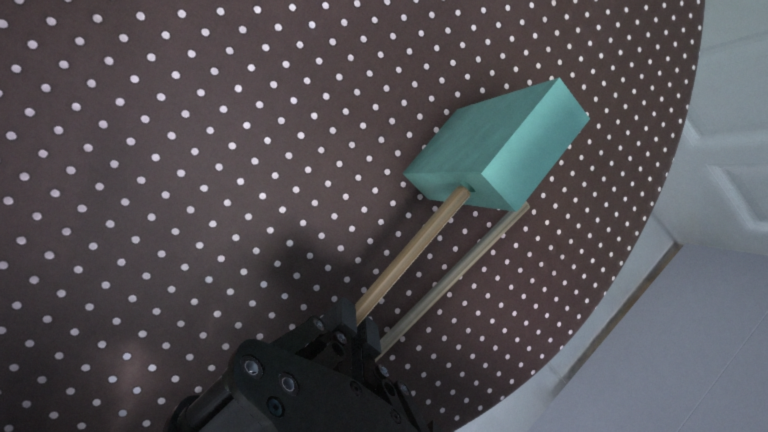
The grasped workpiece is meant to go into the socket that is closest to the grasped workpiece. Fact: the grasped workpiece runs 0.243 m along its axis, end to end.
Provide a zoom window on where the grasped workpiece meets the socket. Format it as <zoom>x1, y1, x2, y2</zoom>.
<zoom>400, 160, 500, 260</zoom>
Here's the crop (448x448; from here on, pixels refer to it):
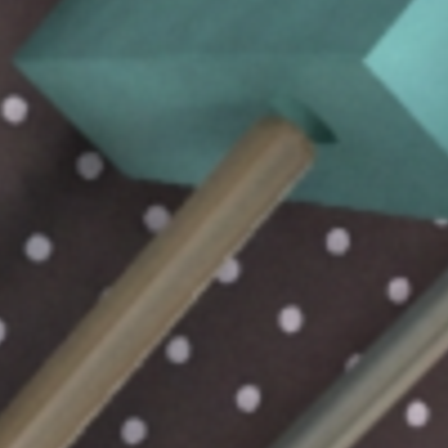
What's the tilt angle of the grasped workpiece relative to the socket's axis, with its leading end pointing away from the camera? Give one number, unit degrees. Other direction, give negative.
-4
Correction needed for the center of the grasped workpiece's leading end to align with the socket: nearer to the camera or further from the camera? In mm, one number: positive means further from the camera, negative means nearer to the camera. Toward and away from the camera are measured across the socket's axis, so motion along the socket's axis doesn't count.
2
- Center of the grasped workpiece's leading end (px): (295, 129)
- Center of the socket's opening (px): (303, 119)
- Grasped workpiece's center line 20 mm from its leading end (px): (156, 289)
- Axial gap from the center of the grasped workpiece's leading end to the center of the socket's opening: 2 mm
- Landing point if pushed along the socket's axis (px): (307, 114)
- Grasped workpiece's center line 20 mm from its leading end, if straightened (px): (162, 291)
